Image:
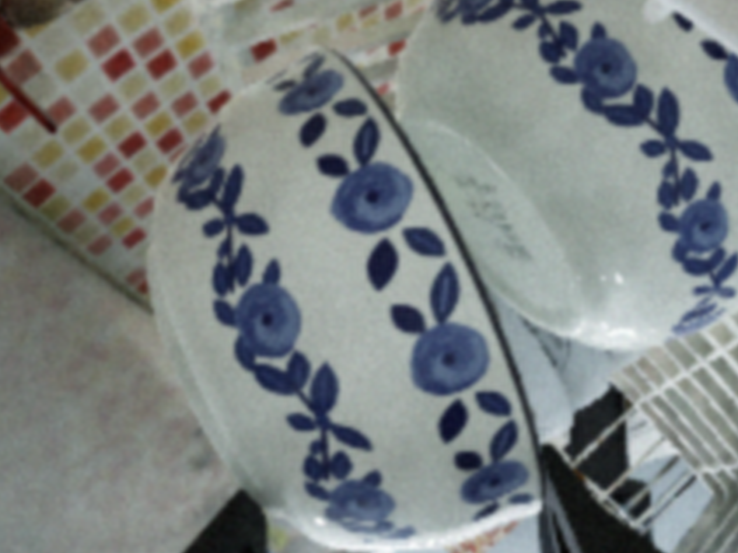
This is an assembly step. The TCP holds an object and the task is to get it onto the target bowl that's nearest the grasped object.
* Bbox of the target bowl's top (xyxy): [395, 108, 587, 340]
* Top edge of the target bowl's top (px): (396, 119)
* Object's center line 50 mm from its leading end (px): (270, 354)
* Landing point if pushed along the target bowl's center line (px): (487, 229)

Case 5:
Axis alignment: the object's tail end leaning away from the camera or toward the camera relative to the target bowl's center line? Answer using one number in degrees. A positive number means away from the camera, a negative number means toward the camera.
2

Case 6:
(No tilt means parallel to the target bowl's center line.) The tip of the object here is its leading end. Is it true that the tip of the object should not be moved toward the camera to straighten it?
Yes
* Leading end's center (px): (419, 284)

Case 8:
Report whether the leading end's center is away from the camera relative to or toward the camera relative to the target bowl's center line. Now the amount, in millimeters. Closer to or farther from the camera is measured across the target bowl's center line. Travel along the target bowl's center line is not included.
Unclear from this view: somewhere between 7.0 mm toward and 8.0 mm away. A closer look or another angle would help.
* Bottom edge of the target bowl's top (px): (572, 340)
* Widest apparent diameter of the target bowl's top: 287 px
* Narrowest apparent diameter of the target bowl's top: 92 px
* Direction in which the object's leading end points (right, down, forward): [0.90, -0.43, 0.12]
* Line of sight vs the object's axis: 81 deg
